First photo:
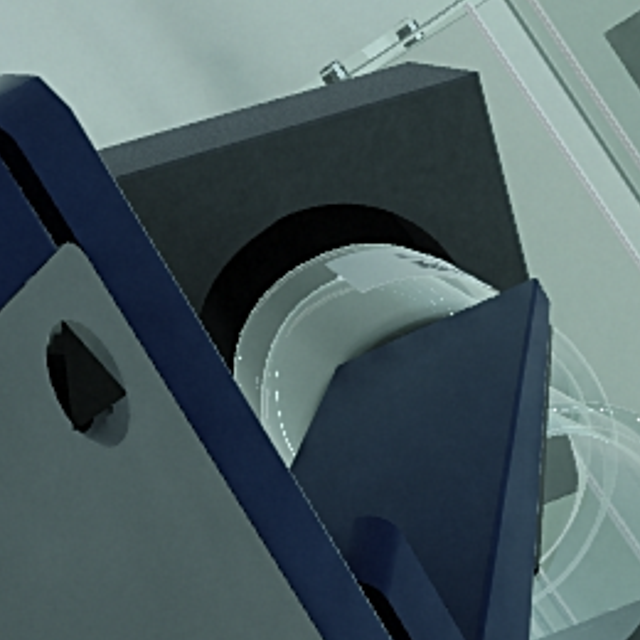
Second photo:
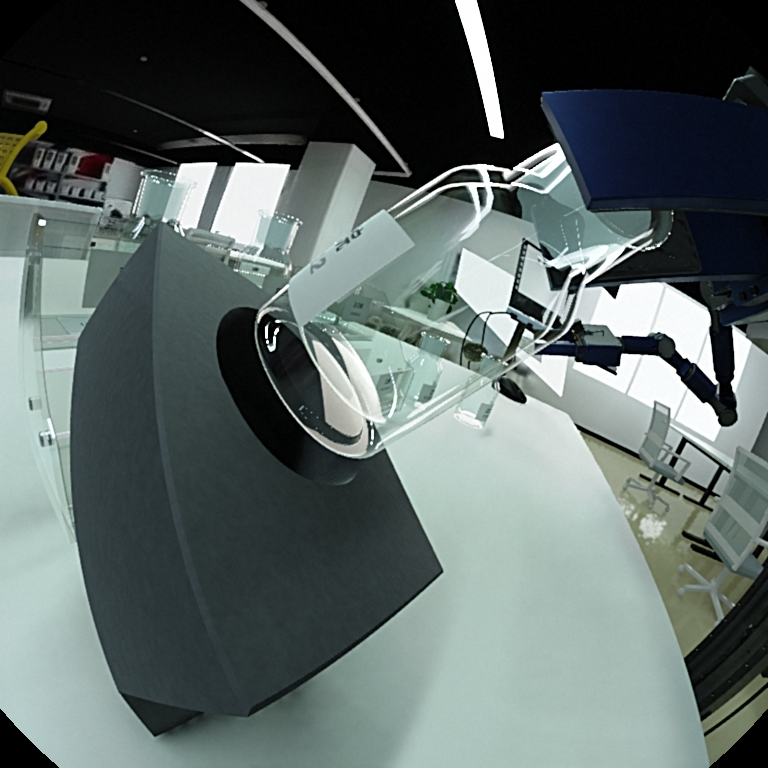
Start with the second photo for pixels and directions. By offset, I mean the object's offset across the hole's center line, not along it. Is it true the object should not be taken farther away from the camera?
Yes
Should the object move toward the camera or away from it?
toward
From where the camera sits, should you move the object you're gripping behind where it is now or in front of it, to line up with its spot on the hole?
In front
